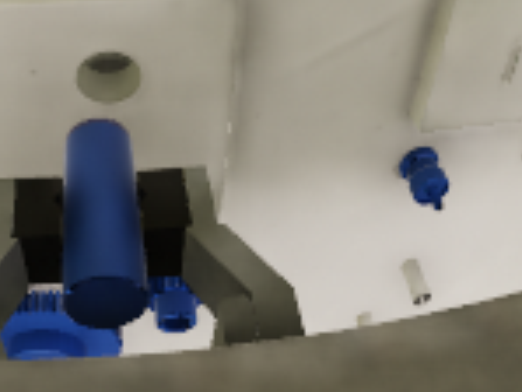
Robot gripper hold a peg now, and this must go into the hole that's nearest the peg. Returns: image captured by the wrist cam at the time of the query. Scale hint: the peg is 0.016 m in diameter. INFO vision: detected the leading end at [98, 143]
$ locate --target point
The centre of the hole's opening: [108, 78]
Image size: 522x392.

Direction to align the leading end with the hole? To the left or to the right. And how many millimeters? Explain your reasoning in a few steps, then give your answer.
Leading end at [98, 143], hole at [108, 78]
Gap along the axis ≈ 19.3 mm
Pushed straight in, it lands at [97, 92]
Its miss has a component of 11.6 px to the left
Scale that way ≈ 3.88 px/mm
Offset = 11.6 / 3.88 = 3.0 mm
=> 3.0 mm right
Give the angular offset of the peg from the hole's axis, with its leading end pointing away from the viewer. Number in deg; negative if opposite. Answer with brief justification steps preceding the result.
If it were straight, the peg would be seen about 44° from end-on
It's seen about 38° from end-on
Its back end leans 44 - 38 = 6° toward the viewer, so its leading end points away from the viewer
=> +6
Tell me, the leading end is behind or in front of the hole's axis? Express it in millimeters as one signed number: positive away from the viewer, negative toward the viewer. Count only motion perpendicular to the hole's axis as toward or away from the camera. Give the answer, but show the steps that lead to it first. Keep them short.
Leading end at [98, 143], hole at [108, 78]
Gap along the axis ≈ 19.3 mm
Pushed straight in, it lands at [97, 92]
Its miss has a component of 13.5 px away from the viewer
Scale that way ≈ 3.02 px/mm
Offset = 13.5 / 3.02 = 4.5 mm
=> +4.5
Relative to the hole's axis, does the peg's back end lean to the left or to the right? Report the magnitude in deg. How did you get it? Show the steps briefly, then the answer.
Leading end at [98, 143]
30 mm back along its center line: [102, 233]
If it were straight, that would be at [99, 243]
The difference has a component of 3.1 px to the right
At about 4.9 px/mm, that's 3.1 / 4.9 = 0.6 mm
Its back end leans asin(0.6 / 30) = 1° that way, so its leading end points to the left
=> 1 degree right
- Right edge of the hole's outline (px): [141, 77]
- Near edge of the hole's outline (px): [107, 52]
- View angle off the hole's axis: 38 degrees
